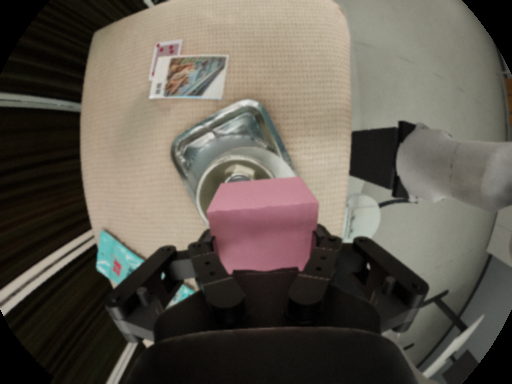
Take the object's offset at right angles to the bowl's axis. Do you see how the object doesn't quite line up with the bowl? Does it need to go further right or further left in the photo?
It needs to go further left.

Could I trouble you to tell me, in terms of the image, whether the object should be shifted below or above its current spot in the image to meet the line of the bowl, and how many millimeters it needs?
Below, 16.9 mm

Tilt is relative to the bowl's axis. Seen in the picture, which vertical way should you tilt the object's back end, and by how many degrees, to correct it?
Up, 8°

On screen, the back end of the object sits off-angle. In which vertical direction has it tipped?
Down

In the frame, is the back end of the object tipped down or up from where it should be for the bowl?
down
